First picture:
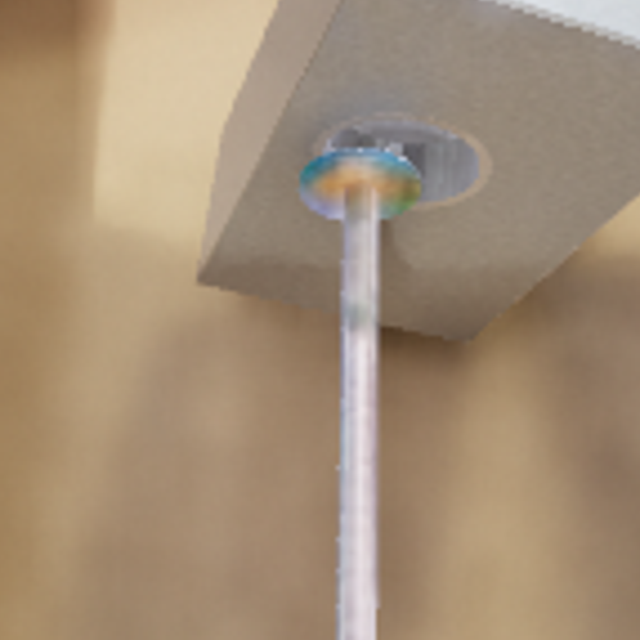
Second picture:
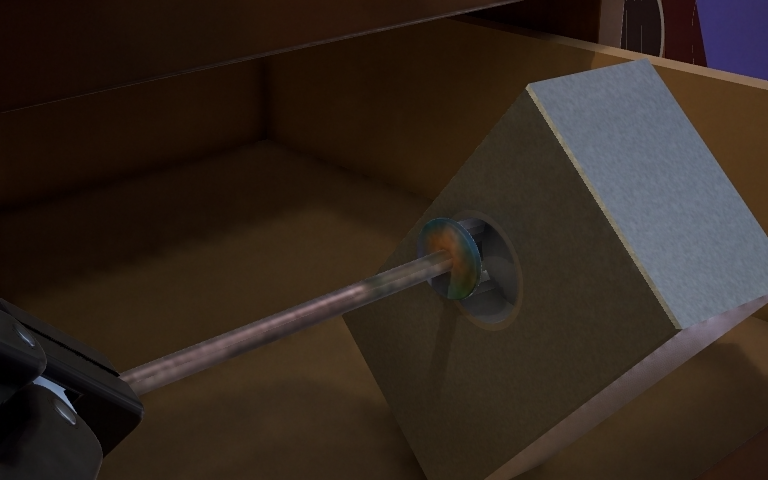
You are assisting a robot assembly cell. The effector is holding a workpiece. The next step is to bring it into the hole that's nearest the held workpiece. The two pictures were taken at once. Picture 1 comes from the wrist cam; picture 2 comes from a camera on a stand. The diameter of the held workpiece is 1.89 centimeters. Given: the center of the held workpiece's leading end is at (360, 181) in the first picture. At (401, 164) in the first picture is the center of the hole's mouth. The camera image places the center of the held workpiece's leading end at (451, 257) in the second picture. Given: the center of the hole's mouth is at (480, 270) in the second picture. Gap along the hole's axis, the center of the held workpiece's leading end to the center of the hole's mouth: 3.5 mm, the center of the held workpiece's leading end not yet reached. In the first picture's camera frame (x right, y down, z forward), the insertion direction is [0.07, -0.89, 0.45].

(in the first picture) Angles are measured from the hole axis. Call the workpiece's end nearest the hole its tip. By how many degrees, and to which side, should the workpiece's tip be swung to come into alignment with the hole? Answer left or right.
5 degrees, right
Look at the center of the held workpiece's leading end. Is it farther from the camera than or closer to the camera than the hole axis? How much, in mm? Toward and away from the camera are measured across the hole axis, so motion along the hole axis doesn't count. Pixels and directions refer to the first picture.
farther, 0.5 mm
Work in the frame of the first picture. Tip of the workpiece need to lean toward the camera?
Yes
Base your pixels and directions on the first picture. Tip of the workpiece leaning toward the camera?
No
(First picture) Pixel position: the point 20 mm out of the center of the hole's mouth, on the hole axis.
(390, 280)
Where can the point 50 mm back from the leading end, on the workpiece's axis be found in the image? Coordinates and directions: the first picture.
(358, 500)
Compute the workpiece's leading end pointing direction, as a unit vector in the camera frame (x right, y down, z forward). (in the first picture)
[-0.01, -0.88, 0.47]
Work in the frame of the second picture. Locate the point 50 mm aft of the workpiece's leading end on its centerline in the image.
(273, 328)
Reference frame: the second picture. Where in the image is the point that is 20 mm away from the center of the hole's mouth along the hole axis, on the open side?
(409, 293)
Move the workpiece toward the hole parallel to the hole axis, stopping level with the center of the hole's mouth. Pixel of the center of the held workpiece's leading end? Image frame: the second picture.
(463, 254)
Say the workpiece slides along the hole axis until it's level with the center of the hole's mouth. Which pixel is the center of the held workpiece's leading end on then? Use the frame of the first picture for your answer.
(362, 161)
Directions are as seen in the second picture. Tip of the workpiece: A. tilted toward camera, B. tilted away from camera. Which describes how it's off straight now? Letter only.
B
